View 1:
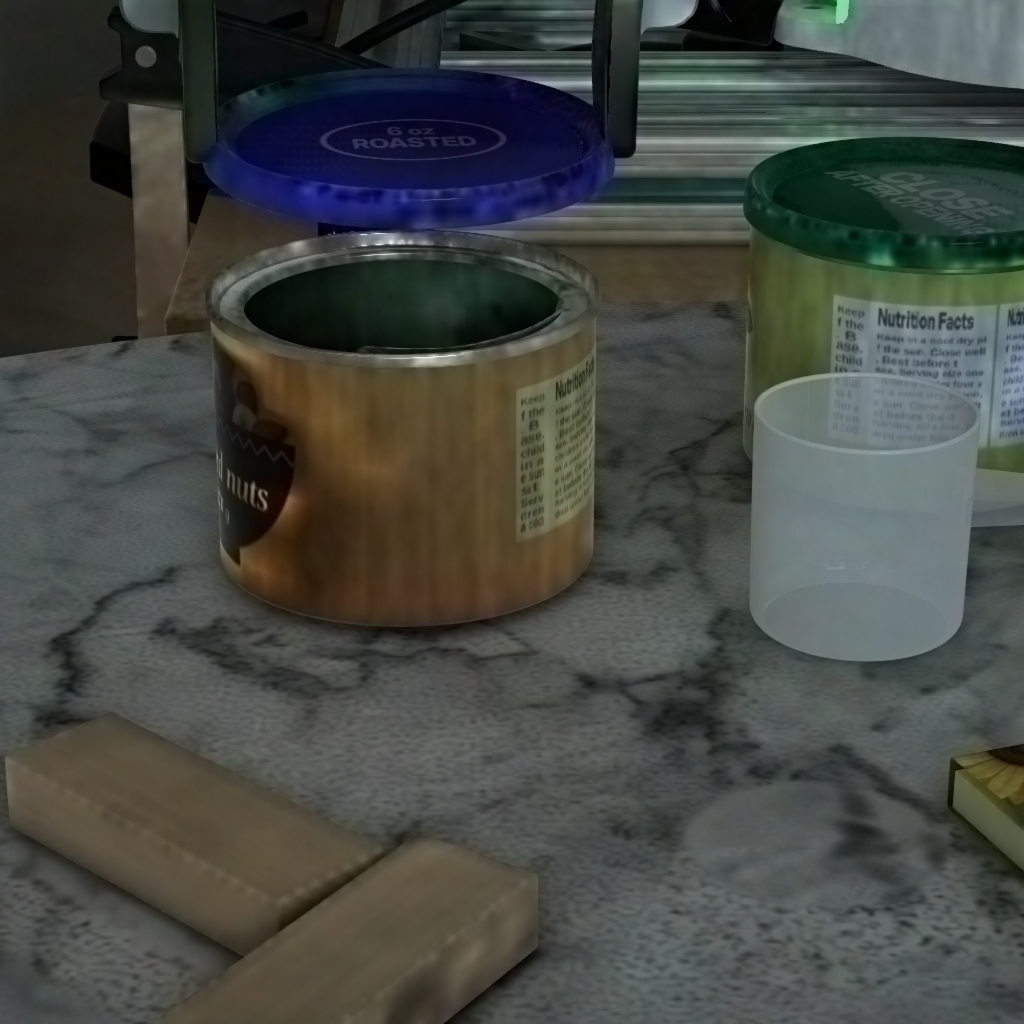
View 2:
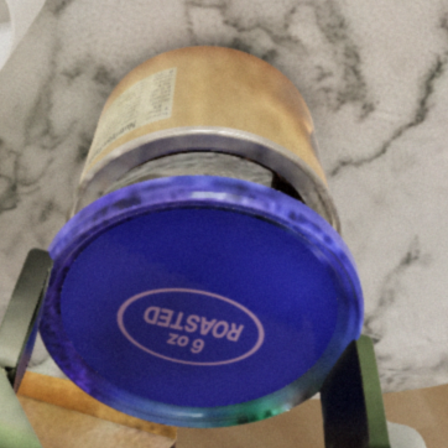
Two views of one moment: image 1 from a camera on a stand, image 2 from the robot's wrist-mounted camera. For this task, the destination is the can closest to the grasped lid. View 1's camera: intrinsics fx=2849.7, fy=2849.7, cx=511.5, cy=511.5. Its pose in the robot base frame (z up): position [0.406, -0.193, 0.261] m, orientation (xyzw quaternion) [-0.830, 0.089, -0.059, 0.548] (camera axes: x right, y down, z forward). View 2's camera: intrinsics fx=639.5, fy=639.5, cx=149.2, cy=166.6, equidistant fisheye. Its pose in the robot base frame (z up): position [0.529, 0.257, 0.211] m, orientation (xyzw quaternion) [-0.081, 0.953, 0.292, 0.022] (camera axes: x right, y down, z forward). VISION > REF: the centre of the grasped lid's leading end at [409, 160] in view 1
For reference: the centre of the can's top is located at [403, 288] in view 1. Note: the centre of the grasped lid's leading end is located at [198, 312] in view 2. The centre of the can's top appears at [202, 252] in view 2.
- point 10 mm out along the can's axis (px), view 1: [402, 243]
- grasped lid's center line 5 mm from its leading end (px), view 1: [409, 137]
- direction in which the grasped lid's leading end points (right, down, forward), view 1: [-0.02, 0.90, 0.43]
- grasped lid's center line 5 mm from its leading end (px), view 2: [197, 326]
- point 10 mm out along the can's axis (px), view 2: [201, 274]
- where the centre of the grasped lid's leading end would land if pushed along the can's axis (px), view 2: [201, 241]
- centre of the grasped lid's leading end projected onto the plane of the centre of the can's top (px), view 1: [411, 293]

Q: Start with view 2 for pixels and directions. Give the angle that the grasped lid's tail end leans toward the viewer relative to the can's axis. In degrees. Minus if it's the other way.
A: 3

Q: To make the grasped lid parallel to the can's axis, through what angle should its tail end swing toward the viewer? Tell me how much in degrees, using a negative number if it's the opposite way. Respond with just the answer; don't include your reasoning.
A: -3

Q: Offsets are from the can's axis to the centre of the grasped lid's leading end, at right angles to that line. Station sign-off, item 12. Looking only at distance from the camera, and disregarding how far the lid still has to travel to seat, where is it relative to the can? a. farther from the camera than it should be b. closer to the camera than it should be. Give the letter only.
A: b

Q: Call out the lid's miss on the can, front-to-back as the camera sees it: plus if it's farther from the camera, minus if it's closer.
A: -4 mm

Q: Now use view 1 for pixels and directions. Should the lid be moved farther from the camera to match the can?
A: Yes
